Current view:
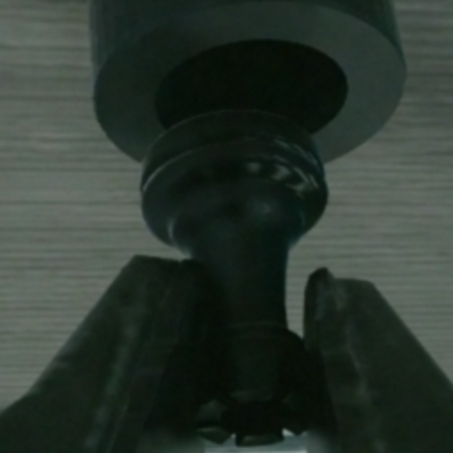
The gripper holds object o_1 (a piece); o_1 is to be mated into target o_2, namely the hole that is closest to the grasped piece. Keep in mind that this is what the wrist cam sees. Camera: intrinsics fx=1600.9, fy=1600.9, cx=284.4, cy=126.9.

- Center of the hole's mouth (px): (251, 98)
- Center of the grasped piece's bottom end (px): (230, 162)
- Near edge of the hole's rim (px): (245, 40)
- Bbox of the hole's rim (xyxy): [154, 39, 348, 152]
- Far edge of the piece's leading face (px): (237, 212)
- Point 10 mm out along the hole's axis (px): (262, 184)
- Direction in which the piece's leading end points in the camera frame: [-0.10, -0.80, 0.60]
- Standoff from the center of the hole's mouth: 0.0077 m
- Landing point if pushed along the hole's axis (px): (223, 96)
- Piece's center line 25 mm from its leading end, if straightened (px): (257, 402)
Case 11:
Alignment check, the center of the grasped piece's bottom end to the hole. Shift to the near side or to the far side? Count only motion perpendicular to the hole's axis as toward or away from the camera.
Far side
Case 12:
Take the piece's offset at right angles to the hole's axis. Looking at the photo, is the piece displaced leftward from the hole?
Yes
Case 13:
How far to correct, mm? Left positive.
-2.8 mm
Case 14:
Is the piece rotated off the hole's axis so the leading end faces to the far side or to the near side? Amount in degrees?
Far side, 2.8 degrees
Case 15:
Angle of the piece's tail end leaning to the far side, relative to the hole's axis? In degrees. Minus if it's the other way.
-2.8
